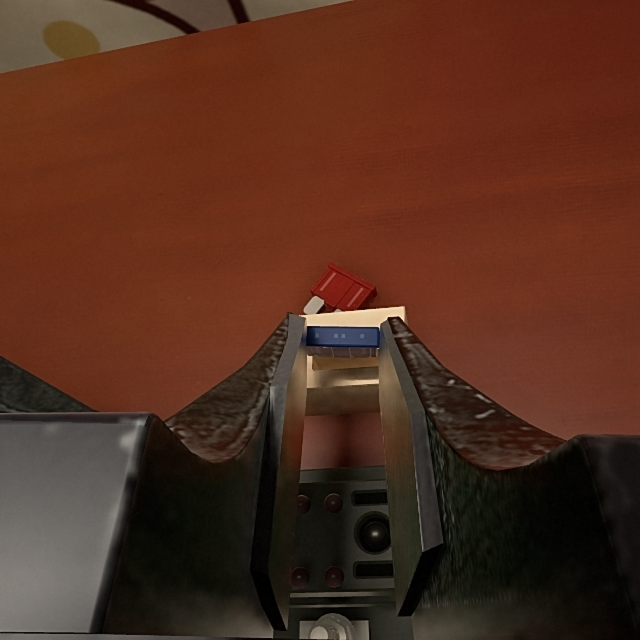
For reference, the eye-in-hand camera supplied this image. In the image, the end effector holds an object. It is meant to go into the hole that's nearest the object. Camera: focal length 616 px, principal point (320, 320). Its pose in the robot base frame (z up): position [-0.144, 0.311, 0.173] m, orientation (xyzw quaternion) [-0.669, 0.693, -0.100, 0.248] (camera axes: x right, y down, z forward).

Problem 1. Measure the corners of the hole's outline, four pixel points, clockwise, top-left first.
(312, 353), (380, 348), (381, 365), (311, 370)
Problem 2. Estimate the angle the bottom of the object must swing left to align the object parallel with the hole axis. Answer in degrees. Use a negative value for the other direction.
-3
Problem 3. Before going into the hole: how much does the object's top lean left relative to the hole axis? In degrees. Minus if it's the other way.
-3
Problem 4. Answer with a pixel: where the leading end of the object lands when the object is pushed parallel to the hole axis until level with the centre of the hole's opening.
(344, 359)
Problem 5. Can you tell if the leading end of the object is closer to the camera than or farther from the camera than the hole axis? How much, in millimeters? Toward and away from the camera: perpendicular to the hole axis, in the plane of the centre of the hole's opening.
0.1 mm farther
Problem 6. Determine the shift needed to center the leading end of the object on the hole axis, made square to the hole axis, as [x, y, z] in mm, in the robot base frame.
[0.0, -0.4, 0.0]
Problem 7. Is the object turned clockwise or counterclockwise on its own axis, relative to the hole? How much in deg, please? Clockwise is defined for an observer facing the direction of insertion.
3 degrees clockwise
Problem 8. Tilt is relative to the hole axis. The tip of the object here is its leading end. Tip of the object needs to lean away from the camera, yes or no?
No
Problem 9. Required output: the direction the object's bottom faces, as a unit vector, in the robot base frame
[0.18, 0.13, -0.97]
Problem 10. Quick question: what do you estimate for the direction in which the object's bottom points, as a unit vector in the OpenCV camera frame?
[0.08, 0.31, 0.95]
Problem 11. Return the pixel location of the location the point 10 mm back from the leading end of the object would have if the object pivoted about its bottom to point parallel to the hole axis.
(336, 340)
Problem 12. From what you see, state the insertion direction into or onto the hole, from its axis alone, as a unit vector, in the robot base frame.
[0.00, 0.00, -1.00]
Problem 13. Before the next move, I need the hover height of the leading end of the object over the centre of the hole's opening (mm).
2.3
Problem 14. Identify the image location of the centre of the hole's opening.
(346, 359)
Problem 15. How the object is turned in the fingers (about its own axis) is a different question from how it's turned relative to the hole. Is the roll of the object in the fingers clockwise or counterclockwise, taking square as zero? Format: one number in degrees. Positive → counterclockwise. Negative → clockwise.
-1
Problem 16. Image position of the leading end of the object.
(343, 356)
